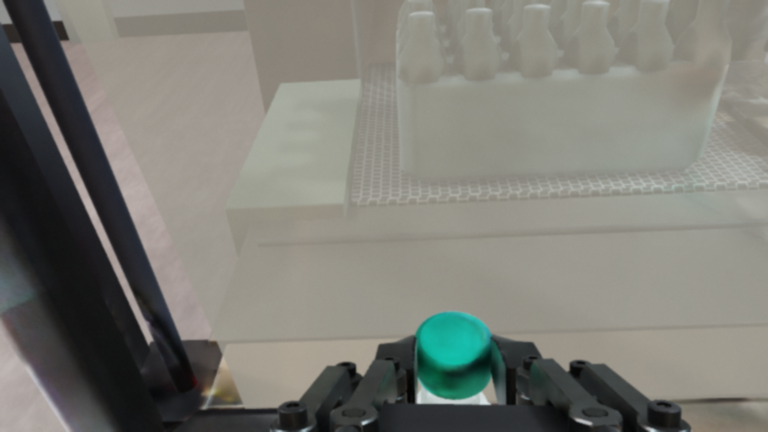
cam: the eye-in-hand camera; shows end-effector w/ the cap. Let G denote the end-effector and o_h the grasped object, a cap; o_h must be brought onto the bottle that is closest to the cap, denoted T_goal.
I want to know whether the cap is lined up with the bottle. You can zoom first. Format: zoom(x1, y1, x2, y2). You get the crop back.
zoom(390, 302, 520, 432)
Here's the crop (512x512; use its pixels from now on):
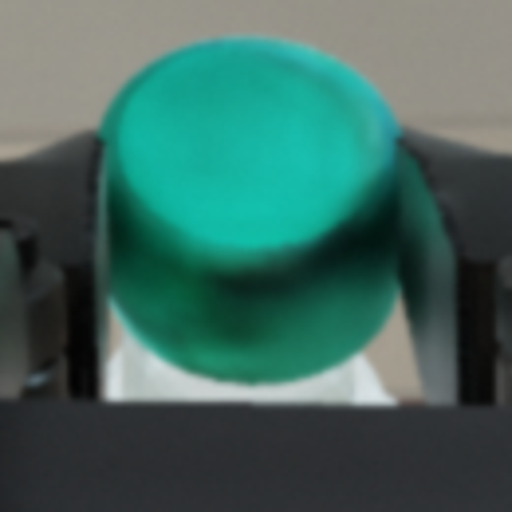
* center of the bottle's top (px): (240, 320)
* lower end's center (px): (248, 258)
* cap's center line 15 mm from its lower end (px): (249, 159)
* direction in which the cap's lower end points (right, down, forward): [0.07, 0.80, 0.59]
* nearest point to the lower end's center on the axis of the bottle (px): (240, 260)
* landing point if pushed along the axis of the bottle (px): (248, 318)
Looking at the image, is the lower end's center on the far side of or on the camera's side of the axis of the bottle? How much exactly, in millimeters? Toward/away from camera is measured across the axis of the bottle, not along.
far side, 0.3 mm
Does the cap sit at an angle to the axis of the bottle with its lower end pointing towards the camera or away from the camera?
away
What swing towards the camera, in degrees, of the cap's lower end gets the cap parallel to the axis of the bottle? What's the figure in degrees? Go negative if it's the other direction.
+2
